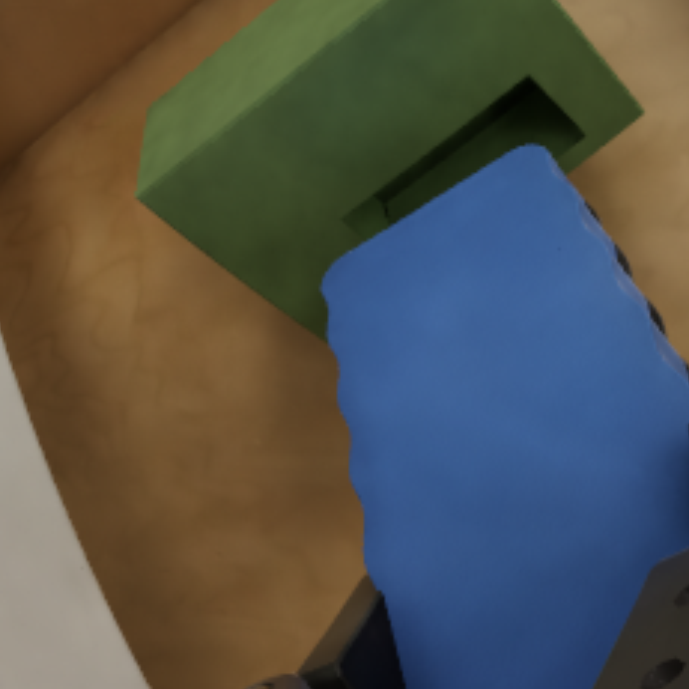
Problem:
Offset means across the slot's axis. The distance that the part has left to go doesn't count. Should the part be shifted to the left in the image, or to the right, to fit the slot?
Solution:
It should be shifted to the right.

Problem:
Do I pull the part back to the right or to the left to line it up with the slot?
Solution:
right

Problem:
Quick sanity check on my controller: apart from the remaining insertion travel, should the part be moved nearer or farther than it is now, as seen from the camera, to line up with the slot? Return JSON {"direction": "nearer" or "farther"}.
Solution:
{"direction": "farther"}

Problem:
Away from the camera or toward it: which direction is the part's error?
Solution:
Toward the camera.

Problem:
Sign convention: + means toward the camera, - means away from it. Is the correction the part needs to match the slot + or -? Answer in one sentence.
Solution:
The correction is -.

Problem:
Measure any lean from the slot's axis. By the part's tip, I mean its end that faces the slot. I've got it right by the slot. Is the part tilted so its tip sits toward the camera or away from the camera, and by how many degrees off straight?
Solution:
Tip away from the camera, 2°

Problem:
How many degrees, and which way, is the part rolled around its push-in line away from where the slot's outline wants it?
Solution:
6° clockwise.

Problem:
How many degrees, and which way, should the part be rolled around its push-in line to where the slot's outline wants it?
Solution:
6° counterclockwise.
